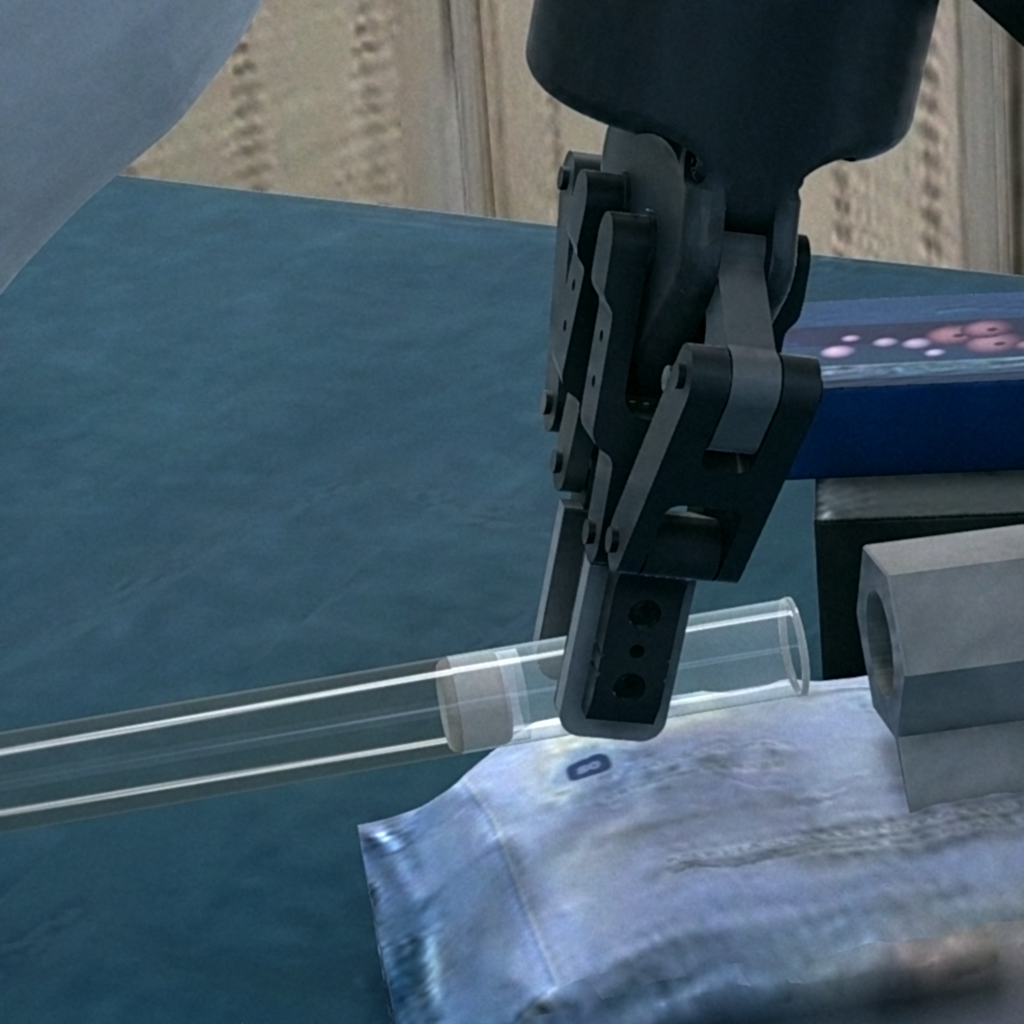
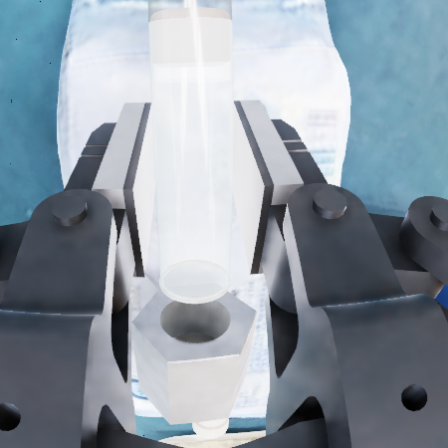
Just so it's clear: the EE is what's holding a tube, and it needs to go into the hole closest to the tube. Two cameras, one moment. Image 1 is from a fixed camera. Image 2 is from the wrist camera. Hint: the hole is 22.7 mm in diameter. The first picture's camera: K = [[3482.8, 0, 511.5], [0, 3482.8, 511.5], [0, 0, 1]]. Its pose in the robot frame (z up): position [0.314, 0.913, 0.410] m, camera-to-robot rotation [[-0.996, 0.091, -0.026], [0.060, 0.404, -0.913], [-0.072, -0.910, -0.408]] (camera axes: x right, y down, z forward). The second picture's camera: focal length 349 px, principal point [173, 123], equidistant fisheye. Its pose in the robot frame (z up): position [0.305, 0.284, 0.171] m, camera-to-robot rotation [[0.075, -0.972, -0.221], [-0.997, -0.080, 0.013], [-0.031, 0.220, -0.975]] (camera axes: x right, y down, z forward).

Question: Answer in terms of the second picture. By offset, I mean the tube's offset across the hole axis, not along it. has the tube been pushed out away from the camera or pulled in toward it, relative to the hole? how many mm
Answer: pulled in toward the camera, 2.1 mm
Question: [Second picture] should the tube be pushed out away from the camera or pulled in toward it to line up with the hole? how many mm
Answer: pushed out away from the camera, 2.1 mm
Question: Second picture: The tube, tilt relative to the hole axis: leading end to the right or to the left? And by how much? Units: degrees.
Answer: right, 1.0°
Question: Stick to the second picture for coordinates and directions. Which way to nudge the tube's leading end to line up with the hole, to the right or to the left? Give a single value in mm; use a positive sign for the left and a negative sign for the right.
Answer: -0.4
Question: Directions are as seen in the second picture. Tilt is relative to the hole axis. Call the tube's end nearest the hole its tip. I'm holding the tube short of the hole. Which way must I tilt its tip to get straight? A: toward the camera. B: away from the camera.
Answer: B
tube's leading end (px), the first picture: [797, 646]
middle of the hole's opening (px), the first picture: [879, 643]
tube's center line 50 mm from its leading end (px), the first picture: [558, 687]
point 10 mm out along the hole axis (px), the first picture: [832, 649]
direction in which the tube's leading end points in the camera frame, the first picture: [0.98, -0.16, 0.11]
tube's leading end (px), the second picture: [195, 281]
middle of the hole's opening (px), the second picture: [195, 318]
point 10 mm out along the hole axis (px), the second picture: [195, 295]
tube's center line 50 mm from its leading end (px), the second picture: [192, 111]
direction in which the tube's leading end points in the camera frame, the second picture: [0.03, 0.98, 0.19]
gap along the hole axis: 17.3 mm
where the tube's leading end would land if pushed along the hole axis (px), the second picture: [194, 322]
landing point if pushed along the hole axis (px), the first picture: [880, 635]
